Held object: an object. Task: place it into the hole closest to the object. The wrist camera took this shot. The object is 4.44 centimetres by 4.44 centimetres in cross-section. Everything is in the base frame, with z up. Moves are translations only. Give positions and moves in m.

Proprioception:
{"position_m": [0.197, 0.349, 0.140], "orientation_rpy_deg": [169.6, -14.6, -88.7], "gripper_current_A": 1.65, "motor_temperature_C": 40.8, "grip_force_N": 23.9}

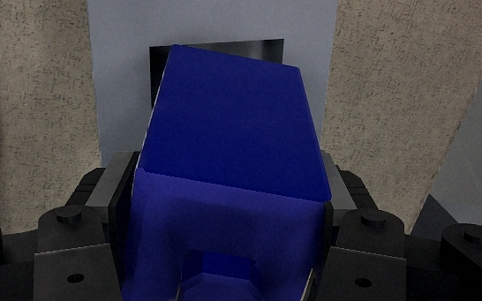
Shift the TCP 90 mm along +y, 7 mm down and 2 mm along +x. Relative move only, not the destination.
[0.002, 0.090, -0.007]

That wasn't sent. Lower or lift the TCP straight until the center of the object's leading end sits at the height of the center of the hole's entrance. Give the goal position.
[0.197, 0.349, 0.129]
